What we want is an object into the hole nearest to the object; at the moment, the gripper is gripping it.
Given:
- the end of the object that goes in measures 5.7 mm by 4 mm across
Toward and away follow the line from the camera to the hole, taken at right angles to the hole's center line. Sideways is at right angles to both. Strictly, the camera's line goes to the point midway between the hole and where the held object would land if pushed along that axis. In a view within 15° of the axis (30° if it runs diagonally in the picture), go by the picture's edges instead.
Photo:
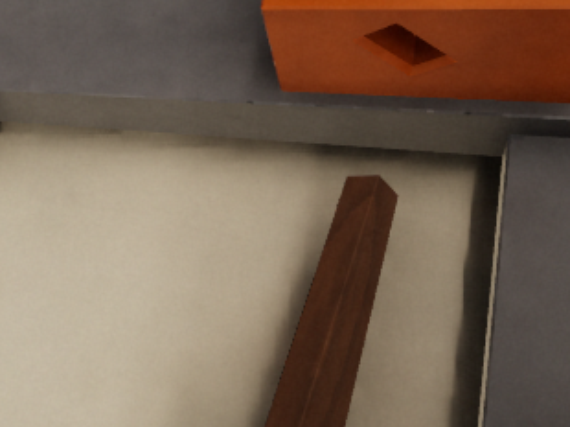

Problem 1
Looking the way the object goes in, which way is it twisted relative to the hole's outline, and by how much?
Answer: Clockwise, 13.2°
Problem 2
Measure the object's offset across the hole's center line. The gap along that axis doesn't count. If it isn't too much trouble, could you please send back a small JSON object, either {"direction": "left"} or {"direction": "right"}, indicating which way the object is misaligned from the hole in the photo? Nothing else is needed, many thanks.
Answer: {"direction": "left"}
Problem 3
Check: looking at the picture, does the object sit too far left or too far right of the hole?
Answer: Too far left
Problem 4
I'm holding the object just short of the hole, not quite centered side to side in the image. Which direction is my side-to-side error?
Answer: Leftward.
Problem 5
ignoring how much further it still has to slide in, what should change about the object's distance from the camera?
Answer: make it closer
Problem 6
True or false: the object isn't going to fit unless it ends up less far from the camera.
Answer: True
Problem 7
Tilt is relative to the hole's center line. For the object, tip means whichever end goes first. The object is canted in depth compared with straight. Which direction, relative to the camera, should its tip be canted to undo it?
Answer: Toward the camera
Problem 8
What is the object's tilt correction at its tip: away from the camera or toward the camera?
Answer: The tip needs 4.4° toward the camera.
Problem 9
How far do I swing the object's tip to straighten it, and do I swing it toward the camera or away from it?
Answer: 4.4°, toward the camera
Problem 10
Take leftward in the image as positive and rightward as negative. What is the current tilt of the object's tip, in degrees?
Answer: -6.9°
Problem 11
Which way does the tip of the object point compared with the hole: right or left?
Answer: Right
